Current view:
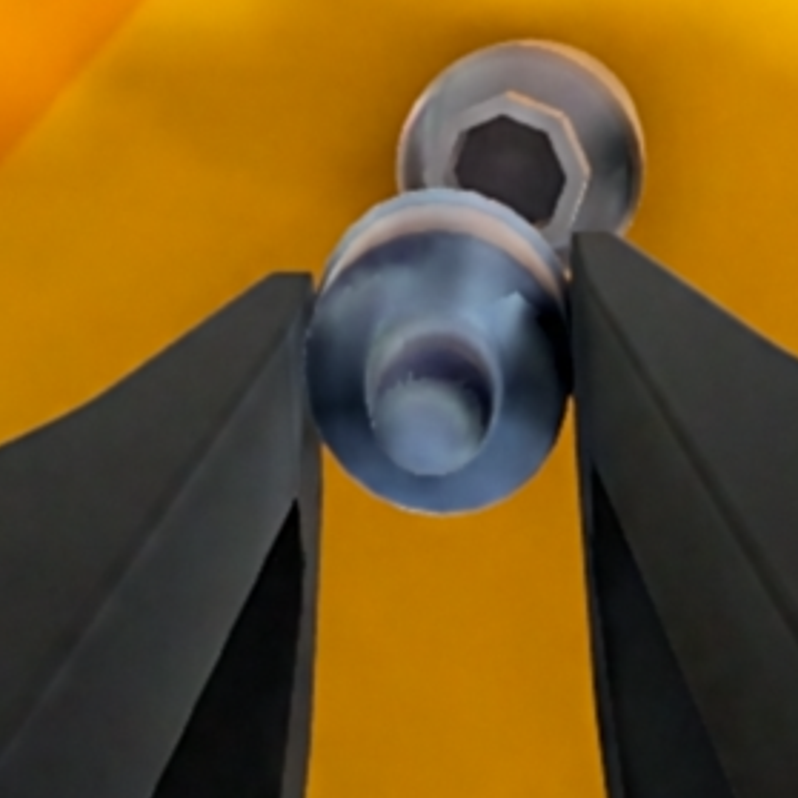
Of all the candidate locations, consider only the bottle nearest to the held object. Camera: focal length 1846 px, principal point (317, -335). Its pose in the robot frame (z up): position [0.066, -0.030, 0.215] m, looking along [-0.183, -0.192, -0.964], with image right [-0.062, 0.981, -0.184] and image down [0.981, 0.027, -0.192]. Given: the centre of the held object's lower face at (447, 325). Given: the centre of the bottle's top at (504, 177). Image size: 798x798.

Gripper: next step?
Swing the held object's tail end 5° left and 4° up in the image, pivoting on its leading end. Shift the held object 1 mm right and 7 mm up in the image. Then push it straight on.
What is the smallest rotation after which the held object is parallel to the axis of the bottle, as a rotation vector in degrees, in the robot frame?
[5, -3, 0]
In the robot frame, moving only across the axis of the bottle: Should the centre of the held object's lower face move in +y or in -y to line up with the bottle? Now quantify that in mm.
1 mm +y
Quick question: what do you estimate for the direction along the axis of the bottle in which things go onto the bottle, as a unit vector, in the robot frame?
[0.00, 0.00, -1.00]
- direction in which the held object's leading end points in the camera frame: [0.10, 0.13, 0.99]
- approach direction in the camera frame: [0.18, 0.19, 0.96]
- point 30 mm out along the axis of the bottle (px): (463, 213)
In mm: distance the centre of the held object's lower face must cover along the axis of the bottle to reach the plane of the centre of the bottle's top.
Unclear when looking along the axis: about 16 to 32 mm. A side view would help.
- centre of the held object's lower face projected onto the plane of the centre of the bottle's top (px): (490, 268)
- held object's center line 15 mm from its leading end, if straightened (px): (415, 366)
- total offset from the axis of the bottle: 7 mm
